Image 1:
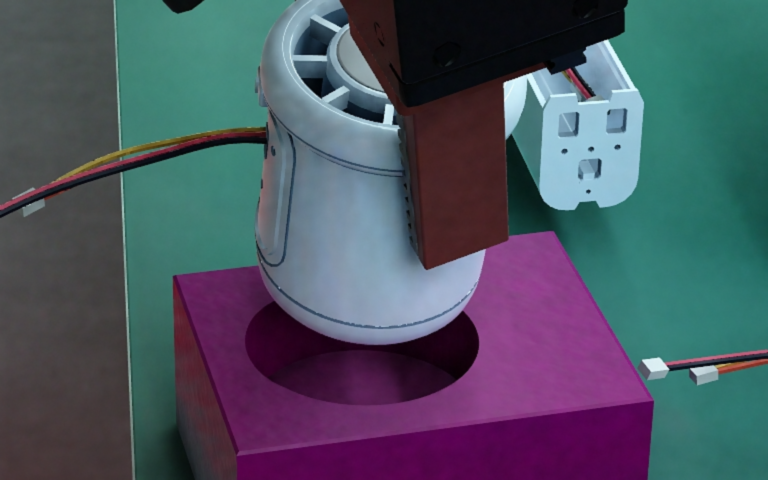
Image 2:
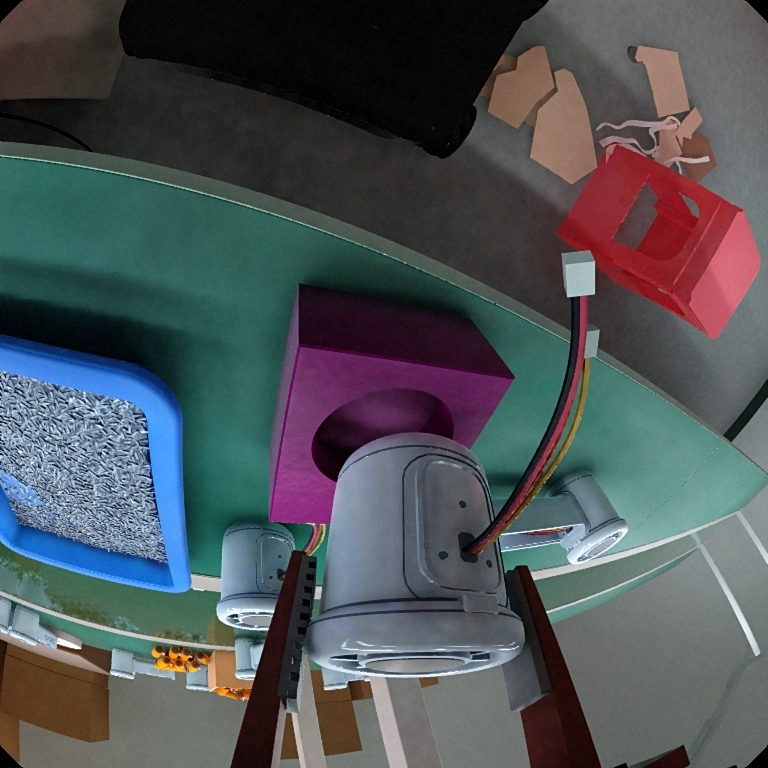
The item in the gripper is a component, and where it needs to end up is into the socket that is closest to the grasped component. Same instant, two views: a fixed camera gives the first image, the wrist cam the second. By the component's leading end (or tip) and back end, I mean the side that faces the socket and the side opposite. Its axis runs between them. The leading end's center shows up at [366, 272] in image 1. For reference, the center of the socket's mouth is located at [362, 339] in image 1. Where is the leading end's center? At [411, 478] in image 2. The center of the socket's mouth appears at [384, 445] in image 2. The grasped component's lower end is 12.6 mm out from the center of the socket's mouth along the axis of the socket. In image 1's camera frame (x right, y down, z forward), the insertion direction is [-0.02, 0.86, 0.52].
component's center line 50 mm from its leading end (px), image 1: [389, 104]
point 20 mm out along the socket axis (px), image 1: [363, 264]
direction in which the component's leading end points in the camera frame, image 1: [-0.10, 0.72, 0.68]
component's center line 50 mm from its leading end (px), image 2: [414, 619]
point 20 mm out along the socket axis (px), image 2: [397, 491]
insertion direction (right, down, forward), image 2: [-0.20, -0.62, 0.76]
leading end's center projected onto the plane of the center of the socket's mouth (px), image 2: [403, 451]
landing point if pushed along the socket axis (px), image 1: [365, 319]
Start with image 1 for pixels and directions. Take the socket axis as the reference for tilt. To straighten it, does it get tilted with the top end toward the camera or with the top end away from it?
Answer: Top away
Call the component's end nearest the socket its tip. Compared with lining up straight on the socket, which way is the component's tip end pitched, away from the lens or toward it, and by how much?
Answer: Away from the lens, 12°
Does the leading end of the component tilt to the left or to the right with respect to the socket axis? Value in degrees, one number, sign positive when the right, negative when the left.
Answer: -5
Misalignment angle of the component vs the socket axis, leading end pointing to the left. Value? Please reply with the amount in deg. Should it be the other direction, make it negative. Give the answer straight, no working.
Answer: 5
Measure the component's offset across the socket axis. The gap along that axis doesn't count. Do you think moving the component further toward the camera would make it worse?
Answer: No
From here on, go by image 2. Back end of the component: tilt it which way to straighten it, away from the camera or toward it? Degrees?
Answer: Away from the camera, 5°
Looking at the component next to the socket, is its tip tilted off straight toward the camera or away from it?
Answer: Its tip is tilted off away from the camera.
